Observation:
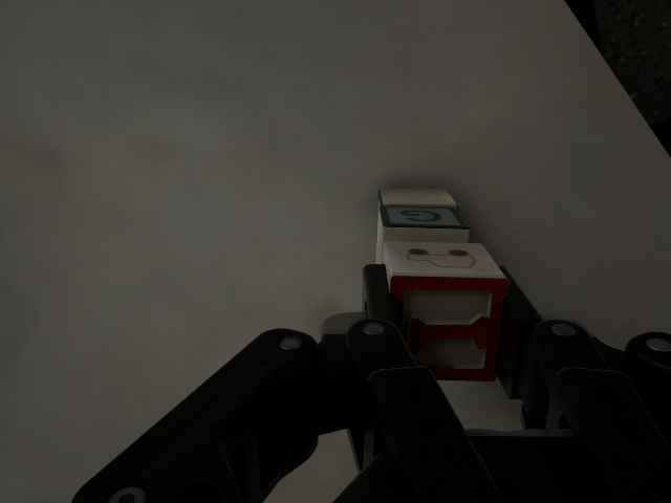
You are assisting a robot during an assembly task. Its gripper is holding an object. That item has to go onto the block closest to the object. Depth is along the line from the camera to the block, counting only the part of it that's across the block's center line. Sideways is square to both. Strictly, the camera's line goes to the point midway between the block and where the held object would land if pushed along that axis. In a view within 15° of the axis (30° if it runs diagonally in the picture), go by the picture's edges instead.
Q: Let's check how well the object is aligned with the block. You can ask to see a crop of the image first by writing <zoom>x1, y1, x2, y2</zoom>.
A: <zoom>340, 170, 550, 380</zoom>
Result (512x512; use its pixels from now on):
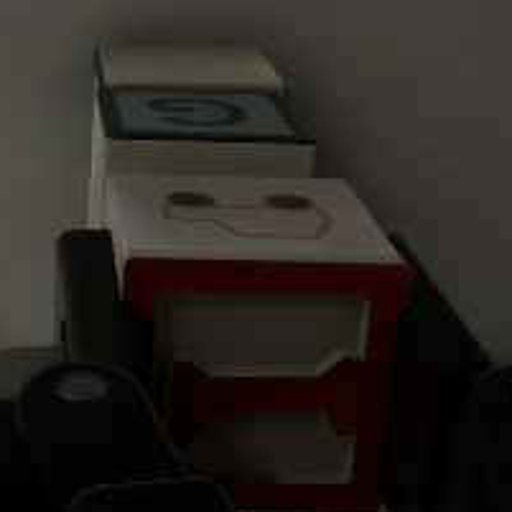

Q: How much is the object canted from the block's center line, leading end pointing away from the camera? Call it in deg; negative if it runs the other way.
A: -1

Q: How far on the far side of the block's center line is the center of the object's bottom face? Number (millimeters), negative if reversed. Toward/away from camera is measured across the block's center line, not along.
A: -1.7

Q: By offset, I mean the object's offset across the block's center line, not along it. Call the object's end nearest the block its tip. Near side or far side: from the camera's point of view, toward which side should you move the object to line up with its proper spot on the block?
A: Far side

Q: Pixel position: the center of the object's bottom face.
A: (218,285)

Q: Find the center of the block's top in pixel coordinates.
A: (204,239)

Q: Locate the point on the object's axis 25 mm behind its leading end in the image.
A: (248,370)

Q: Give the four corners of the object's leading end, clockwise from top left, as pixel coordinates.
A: (106,171), (347,177), (324,394), (95,388)

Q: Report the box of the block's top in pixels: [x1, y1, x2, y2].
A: [93, 134, 320, 339]

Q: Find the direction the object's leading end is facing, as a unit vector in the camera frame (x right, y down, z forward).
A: [0.02, -0.32, 0.95]

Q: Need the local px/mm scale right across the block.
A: 7.1

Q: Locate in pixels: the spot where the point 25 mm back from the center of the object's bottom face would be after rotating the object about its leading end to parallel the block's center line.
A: (248,368)

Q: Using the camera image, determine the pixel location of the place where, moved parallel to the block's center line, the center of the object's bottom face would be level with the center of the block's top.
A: (197,229)
